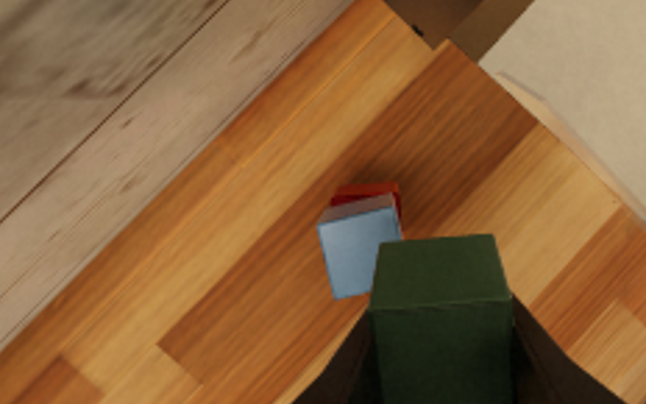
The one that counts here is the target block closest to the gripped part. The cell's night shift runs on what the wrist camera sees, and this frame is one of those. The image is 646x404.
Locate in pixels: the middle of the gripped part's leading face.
[440, 287]

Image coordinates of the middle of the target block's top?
[363, 253]

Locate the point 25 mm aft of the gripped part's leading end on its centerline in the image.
[444, 354]

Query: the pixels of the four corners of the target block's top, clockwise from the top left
[315, 224], [393, 205], [411, 282], [333, 302]

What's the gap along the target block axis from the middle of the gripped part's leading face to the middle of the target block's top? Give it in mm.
Hard to tell from this far: roughly 57 to 78 mm. A closer look would settle it.

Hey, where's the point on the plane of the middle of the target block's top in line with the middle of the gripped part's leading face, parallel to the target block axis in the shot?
[423, 229]

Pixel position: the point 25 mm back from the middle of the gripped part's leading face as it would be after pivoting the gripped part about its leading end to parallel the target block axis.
[453, 330]

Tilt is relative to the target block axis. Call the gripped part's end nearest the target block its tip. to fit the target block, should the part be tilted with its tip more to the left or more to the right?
left

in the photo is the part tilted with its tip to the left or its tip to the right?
right

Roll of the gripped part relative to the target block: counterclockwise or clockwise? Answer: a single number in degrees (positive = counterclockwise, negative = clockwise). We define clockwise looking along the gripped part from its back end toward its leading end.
-8

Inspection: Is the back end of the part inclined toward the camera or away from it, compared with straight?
The back end is inclined 12° away from the camera.

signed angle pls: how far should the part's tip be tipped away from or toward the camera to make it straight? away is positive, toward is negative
+12°

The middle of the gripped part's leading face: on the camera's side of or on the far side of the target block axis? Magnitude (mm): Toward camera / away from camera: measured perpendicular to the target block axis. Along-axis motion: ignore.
camera's side, 7 mm

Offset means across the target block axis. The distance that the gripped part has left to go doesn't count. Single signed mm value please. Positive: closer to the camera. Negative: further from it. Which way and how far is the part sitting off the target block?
7
